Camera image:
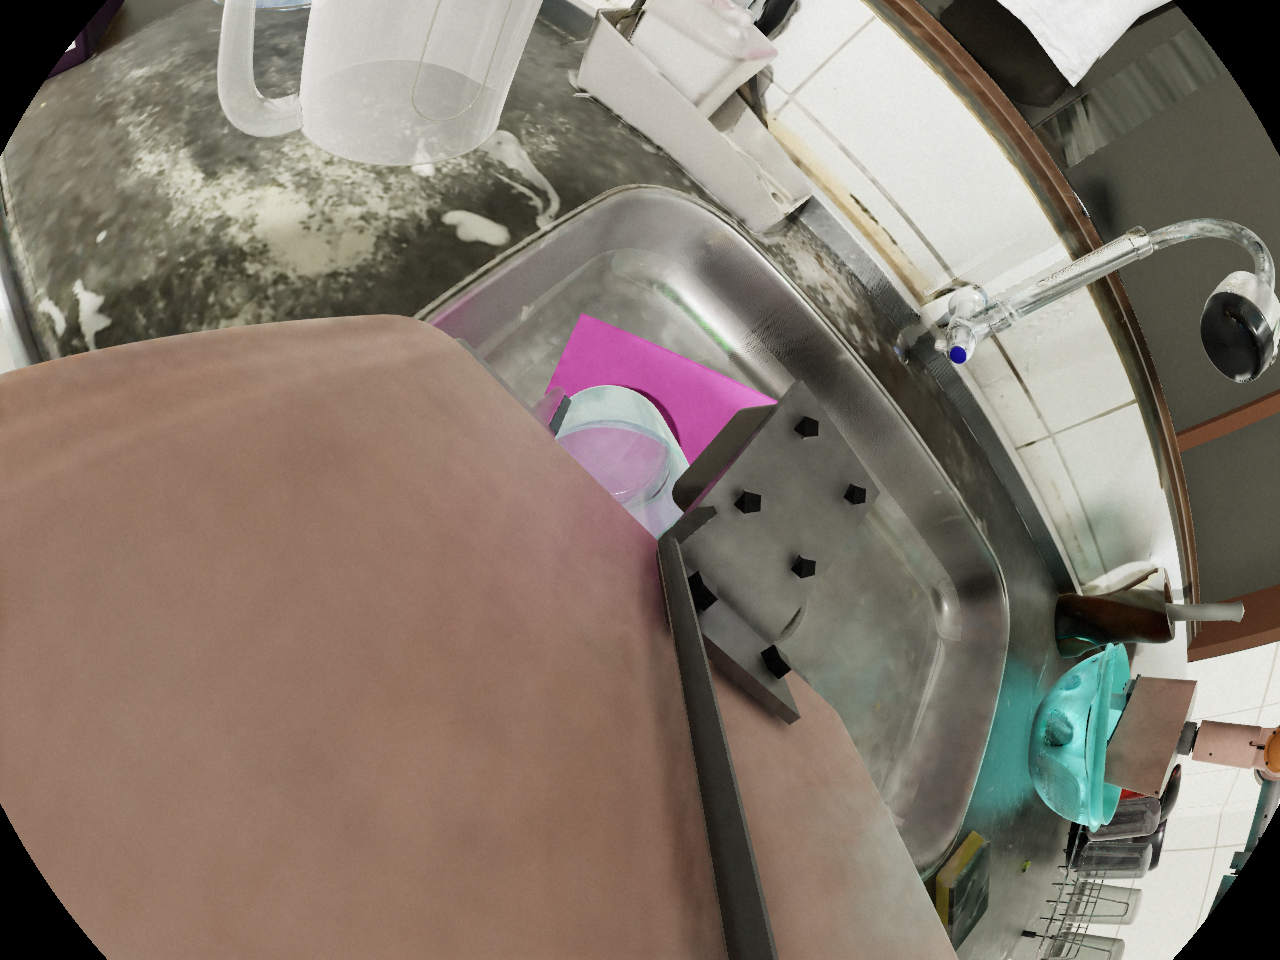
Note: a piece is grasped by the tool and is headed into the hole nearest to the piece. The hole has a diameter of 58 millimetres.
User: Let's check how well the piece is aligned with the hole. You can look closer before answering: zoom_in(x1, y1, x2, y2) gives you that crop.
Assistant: zoom_in(460, 310, 720, 570)
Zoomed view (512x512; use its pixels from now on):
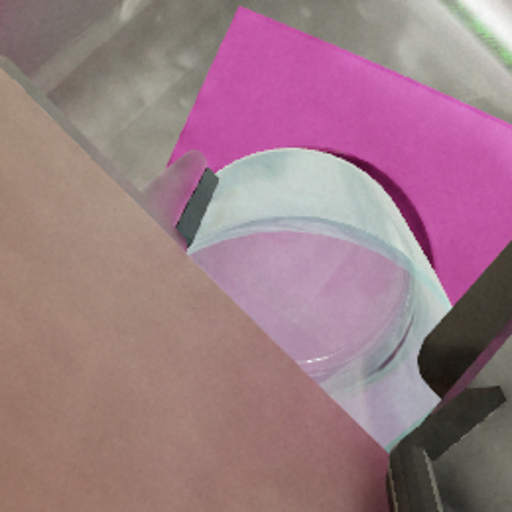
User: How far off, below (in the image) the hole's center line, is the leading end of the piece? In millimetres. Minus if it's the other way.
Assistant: -3.2
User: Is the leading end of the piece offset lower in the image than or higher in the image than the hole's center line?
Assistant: Higher
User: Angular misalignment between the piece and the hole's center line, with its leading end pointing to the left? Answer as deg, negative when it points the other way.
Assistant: 11
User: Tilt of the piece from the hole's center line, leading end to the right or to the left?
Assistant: Left
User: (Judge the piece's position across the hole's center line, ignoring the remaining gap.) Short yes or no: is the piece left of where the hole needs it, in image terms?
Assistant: Yes
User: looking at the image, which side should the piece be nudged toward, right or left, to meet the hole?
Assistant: right
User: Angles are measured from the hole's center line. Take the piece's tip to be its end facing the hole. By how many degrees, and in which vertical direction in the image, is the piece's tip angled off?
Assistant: 16° up
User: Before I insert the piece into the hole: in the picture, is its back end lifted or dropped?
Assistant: Dropped
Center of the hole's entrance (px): (303, 276)
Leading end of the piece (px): (291, 263)
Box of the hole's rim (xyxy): [178, 145, 434, 406]
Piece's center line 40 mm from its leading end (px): (288, 334)
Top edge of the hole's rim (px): (303, 145)
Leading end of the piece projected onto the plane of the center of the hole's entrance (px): (299, 262)
